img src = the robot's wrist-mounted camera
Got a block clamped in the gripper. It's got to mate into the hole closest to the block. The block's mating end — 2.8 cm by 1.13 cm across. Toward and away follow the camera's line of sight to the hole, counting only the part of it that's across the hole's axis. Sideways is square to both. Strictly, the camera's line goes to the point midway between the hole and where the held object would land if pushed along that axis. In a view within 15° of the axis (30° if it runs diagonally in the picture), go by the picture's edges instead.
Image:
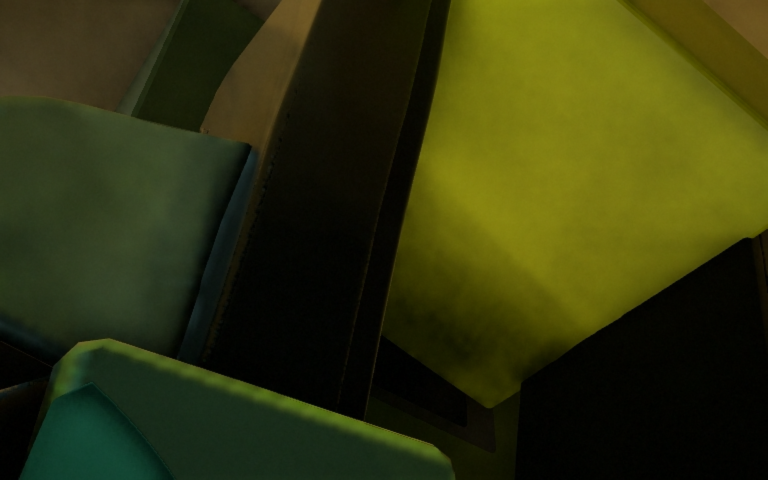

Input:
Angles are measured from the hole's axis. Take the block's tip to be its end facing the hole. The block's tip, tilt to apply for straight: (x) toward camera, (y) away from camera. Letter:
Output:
x
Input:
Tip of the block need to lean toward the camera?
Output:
Yes
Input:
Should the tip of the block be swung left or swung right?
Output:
It should be swung right.
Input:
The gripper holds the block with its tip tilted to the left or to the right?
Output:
The tip is tilted to the left.
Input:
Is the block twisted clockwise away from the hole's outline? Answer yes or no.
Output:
Yes
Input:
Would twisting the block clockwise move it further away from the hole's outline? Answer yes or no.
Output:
Yes
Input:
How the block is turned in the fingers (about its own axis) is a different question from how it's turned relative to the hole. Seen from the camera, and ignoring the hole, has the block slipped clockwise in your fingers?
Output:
Yes
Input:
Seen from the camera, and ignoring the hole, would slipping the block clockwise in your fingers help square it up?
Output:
No
